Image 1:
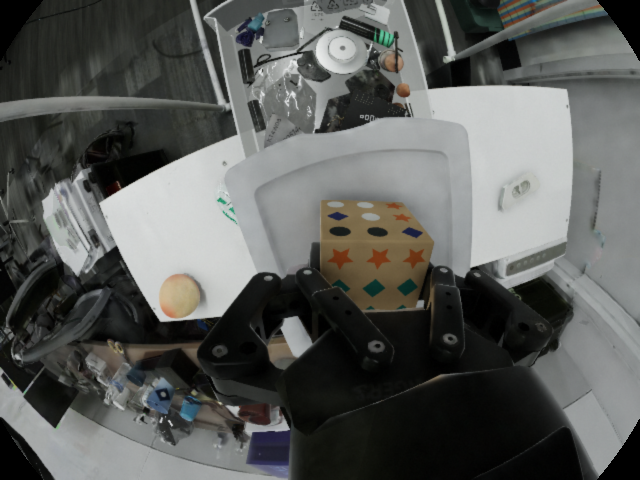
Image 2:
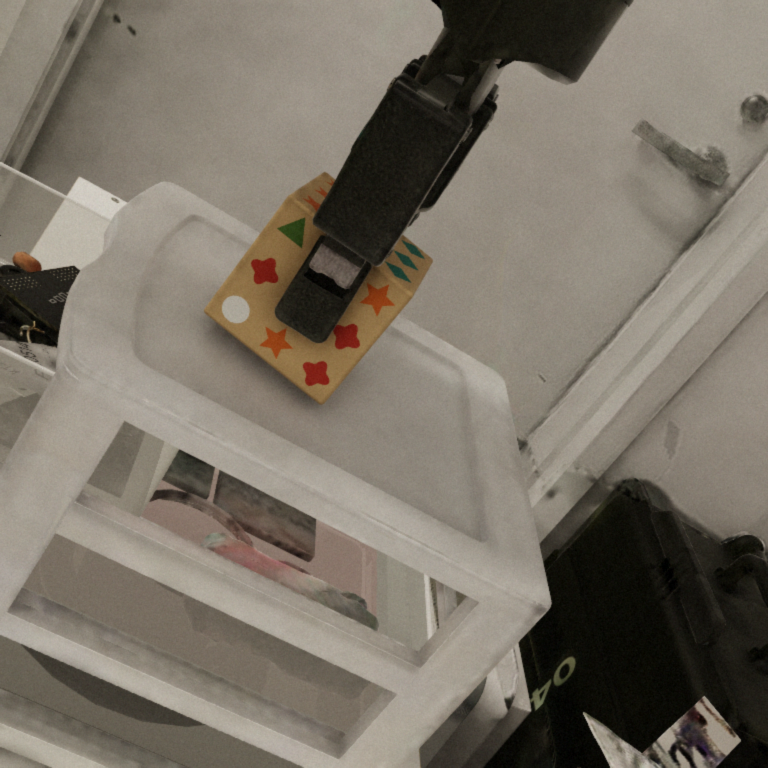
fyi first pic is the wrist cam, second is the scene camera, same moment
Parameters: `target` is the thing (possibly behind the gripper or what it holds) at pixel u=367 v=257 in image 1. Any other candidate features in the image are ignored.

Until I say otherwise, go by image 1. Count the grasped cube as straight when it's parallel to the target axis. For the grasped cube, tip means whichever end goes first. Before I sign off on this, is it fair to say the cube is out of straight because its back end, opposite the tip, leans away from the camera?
Yes
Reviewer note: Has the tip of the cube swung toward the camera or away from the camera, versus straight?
The tip has swung 5° toward the camera.
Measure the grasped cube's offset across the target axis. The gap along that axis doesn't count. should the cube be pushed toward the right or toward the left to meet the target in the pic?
toward the right
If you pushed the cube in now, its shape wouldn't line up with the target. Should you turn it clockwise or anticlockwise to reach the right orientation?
Turn it anticlockwise.
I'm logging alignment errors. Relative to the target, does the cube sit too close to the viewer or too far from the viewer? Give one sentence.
It sits too close to the viewer.
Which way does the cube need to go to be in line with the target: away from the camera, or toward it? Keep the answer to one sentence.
It needs to go away from the camera.
